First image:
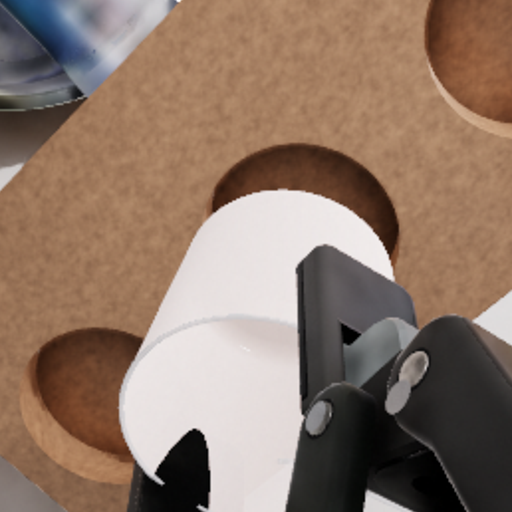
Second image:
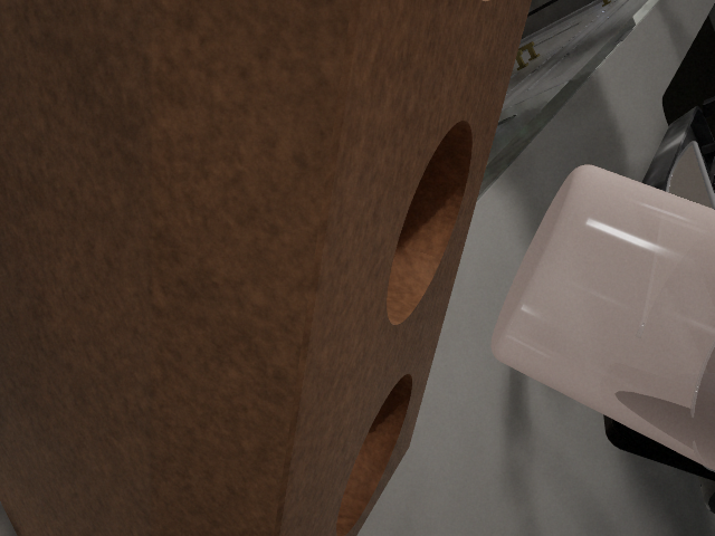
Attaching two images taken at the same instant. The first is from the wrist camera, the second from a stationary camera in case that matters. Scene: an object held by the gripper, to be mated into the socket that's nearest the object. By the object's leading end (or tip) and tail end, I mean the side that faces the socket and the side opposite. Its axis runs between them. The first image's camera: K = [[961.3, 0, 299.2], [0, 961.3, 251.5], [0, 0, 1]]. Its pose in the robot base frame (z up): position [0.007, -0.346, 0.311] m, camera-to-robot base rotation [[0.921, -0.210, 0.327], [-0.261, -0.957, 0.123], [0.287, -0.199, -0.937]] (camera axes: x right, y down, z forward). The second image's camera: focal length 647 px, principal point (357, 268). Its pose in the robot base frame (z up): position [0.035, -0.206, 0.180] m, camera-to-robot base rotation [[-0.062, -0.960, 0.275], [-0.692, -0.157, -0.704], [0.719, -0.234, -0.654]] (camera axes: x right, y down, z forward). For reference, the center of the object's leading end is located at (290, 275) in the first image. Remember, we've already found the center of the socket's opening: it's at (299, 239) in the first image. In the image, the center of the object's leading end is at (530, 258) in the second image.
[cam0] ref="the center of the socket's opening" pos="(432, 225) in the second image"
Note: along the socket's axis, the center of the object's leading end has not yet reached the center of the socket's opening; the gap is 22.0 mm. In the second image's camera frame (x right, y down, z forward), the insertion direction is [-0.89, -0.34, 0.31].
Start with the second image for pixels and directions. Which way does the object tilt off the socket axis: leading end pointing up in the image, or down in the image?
Up
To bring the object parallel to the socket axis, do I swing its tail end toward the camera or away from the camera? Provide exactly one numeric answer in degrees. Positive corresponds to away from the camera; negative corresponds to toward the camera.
-8
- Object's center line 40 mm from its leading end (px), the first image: (262, 399)
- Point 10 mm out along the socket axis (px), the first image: (295, 255)
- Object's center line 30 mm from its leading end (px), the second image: (670, 319)
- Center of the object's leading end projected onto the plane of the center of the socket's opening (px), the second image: (432, 225)
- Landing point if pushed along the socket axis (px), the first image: (299, 237)
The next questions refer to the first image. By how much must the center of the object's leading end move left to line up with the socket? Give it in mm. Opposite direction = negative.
-0.1
